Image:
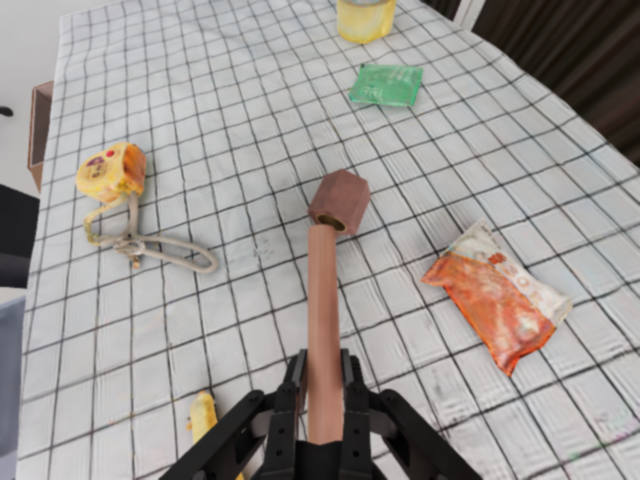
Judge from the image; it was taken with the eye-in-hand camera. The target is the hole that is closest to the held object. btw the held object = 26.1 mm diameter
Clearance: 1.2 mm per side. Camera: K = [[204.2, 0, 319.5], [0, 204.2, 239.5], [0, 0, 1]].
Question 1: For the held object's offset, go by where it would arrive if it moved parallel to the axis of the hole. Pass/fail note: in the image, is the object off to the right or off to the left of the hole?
Off to the left
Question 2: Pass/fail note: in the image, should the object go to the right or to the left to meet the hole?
To the right
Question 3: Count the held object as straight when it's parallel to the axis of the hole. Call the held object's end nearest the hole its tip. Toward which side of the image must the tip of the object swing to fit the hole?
Right
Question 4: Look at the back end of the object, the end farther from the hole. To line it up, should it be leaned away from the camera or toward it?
Away
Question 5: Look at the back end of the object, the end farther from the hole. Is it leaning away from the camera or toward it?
Toward it
